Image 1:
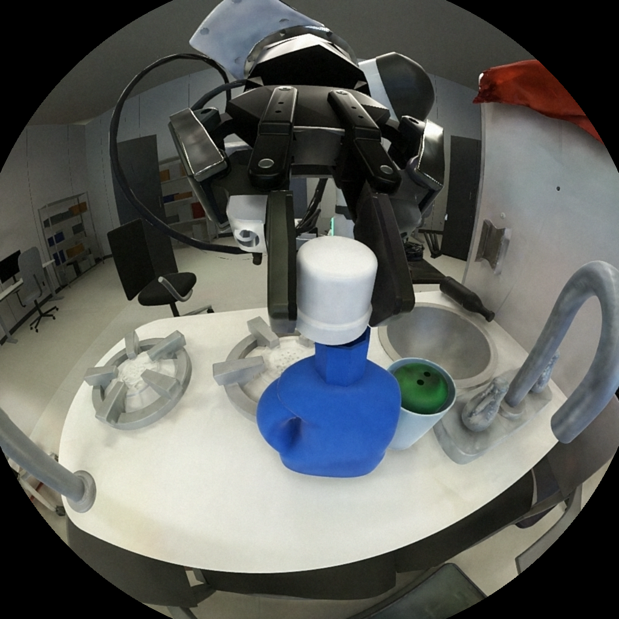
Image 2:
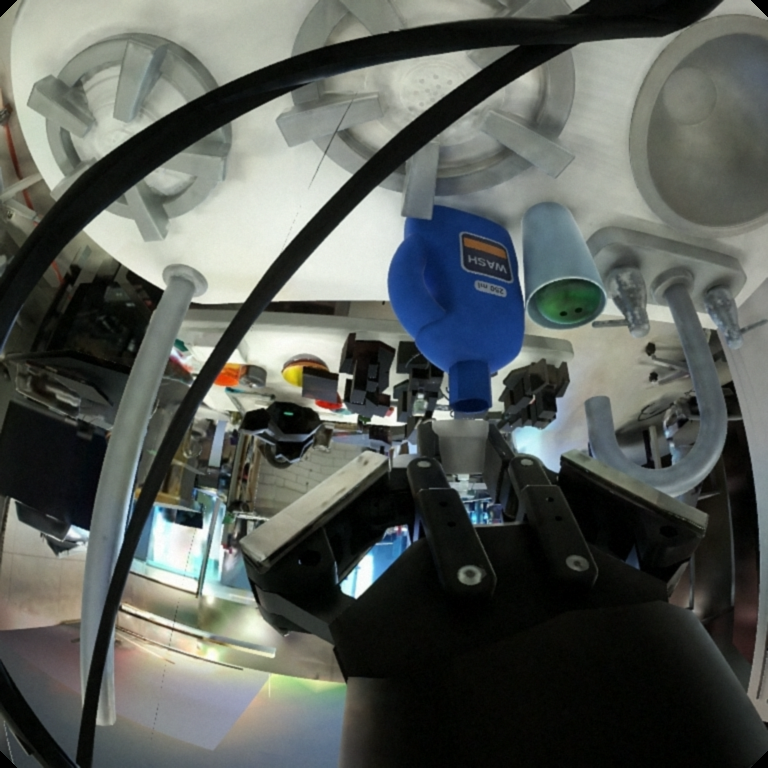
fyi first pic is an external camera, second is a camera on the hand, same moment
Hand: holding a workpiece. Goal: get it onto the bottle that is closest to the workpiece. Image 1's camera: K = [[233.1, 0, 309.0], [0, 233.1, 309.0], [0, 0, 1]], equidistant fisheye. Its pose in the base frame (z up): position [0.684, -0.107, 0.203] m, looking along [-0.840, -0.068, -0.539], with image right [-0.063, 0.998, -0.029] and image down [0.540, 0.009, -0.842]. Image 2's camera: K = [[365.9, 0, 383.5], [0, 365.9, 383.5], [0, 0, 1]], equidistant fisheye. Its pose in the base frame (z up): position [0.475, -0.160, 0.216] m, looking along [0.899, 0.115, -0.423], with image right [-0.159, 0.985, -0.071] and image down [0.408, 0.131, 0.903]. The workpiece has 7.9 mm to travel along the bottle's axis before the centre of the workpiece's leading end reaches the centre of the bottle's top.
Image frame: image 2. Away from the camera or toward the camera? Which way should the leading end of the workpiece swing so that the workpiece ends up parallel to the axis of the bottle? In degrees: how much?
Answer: 14° away
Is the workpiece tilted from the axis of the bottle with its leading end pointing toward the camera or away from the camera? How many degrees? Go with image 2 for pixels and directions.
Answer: 14° toward
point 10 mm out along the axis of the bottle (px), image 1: [345, 306]
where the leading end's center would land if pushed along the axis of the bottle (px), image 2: [460, 405]
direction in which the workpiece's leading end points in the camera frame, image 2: [0.03, -0.98, 0.20]
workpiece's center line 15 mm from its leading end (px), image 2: [459, 455]
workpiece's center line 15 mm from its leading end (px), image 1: [335, 277]
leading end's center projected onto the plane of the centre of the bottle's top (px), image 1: [329, 332]
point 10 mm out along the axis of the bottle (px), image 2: [471, 426]
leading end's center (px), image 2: [460, 422]
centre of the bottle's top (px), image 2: [471, 405]
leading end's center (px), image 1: [330, 313]
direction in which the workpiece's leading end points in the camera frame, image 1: [-0.03, 0.70, 0.72]
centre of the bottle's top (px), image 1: [343, 330]
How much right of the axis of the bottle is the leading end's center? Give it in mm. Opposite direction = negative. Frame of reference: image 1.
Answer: -5
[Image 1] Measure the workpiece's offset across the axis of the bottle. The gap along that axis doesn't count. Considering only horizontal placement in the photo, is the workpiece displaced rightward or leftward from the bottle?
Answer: It's displaced leftward.
